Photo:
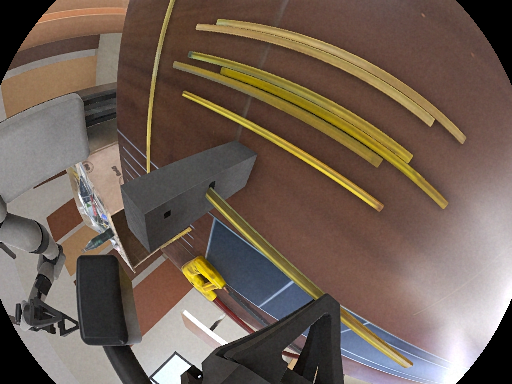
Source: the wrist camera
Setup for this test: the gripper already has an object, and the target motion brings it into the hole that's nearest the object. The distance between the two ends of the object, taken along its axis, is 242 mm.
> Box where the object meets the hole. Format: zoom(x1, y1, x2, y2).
zoom(170, 160, 270, 260)
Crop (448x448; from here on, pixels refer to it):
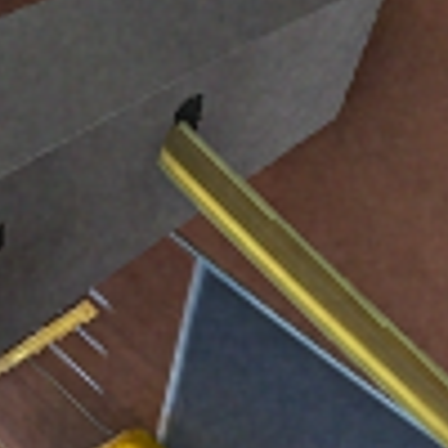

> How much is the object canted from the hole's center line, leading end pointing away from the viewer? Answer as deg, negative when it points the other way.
1

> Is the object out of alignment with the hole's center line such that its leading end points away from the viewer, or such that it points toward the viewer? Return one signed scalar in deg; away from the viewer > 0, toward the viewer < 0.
1

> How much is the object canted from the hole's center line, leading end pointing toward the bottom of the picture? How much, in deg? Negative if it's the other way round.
-7

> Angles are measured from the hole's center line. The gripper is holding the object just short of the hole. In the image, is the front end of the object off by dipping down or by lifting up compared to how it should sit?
up
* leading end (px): (171, 144)
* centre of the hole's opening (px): (185, 125)
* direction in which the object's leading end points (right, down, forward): [-0.72, -0.64, 0.27]
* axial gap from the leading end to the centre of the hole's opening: 1 mm
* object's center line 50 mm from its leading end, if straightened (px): (408, 321)
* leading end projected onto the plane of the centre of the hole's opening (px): (166, 140)
